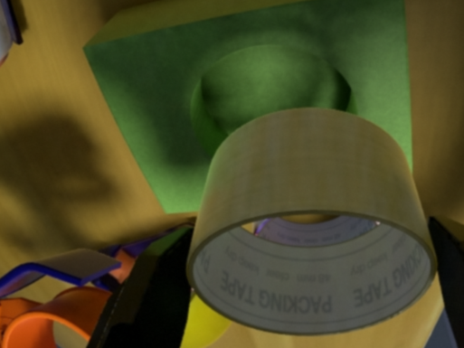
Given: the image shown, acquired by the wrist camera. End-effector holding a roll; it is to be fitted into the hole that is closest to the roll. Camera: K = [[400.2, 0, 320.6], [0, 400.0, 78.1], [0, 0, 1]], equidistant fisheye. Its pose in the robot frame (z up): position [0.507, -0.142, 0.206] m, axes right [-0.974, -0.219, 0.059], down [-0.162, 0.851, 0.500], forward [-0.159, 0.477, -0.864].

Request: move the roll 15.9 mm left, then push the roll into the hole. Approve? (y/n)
Yes. It's already straight, so go ahead.
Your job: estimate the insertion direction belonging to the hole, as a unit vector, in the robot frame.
[0.00, 0.00, -1.00]
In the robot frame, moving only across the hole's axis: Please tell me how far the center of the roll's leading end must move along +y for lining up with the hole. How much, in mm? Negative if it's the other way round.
2.2
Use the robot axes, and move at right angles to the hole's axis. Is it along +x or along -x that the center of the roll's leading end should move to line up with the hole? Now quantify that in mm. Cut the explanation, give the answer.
15.7 mm +x
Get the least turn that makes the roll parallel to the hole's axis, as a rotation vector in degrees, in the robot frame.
[0, -1, 0]
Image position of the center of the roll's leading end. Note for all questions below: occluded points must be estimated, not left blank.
(309, 190)
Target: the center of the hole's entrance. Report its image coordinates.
(273, 121)
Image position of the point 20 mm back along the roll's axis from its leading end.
(310, 229)
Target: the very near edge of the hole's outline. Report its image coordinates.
(272, 44)
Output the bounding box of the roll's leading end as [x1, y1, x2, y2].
[208, 107, 409, 248]
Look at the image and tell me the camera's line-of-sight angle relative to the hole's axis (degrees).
36.2
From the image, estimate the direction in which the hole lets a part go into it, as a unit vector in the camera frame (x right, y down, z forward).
[-0.06, -0.50, 0.86]
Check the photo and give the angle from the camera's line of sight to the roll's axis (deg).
45.9
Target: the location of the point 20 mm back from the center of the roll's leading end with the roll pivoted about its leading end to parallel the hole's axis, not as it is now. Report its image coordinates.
(311, 229)
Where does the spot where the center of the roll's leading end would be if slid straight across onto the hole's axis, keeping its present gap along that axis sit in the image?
(269, 189)
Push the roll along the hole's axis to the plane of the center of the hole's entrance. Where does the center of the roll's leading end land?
(306, 122)
